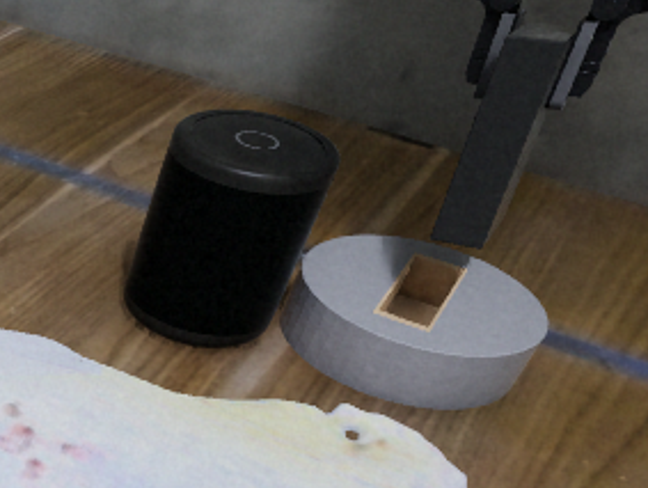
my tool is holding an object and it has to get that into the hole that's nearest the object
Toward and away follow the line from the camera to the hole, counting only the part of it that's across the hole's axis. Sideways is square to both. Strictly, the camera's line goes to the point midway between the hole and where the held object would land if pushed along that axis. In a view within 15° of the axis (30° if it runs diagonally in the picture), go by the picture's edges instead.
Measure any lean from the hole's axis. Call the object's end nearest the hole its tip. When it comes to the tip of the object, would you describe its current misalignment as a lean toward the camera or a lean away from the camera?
Toward
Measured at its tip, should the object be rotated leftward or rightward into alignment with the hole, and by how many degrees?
Leftward, 7°
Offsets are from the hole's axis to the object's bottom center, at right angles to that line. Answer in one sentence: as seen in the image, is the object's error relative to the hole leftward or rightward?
Its error is rightward.
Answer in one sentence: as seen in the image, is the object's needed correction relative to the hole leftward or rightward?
Its needed correction is leftward.
